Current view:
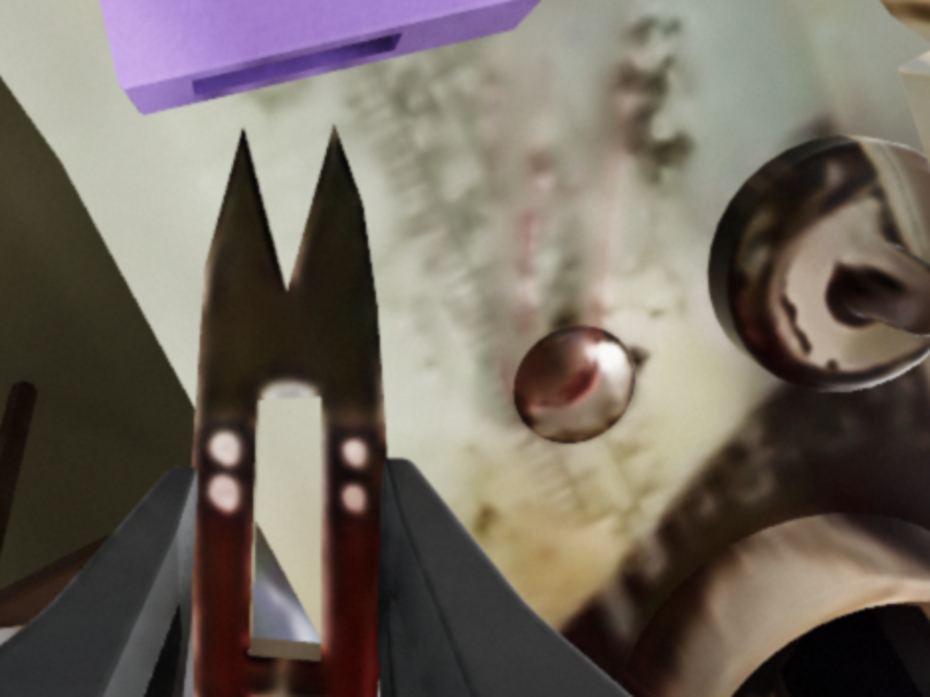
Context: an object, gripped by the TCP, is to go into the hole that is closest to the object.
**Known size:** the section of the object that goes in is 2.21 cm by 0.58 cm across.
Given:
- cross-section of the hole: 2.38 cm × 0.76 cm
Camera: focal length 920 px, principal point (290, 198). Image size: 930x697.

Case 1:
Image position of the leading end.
(290, 127)

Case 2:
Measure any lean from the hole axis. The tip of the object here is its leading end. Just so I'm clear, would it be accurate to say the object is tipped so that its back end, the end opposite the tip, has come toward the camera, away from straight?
Yes

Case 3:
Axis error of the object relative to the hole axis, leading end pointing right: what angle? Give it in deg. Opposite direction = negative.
13.8

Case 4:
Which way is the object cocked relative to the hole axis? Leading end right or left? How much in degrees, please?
Right, 13.8°

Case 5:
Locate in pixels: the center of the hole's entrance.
(296, 65)

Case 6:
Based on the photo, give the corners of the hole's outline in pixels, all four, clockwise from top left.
(189, 81), (403, 32), (394, 50), (195, 95)

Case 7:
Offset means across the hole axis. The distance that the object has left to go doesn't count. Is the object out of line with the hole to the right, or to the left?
left

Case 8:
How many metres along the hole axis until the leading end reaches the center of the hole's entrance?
0.005 m

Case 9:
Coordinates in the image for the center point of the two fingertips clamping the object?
(287, 505)

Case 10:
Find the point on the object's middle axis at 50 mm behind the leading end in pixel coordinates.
(286, 543)

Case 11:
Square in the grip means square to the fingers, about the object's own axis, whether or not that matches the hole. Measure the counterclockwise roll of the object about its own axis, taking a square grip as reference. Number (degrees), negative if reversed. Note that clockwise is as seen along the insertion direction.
1.6

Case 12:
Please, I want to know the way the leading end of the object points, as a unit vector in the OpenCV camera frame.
[0.01, -0.99, 0.12]

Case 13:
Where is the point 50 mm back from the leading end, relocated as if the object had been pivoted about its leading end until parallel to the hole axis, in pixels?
(387, 528)

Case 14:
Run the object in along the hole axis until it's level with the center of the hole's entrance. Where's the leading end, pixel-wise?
(281, 91)

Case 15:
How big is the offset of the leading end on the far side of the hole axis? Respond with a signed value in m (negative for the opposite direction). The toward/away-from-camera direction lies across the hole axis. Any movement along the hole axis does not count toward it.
0.012

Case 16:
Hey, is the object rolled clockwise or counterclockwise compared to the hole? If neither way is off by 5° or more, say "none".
none

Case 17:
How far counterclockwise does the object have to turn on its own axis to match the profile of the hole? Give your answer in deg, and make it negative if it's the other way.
-2.7

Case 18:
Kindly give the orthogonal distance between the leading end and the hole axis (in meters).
0.012 m
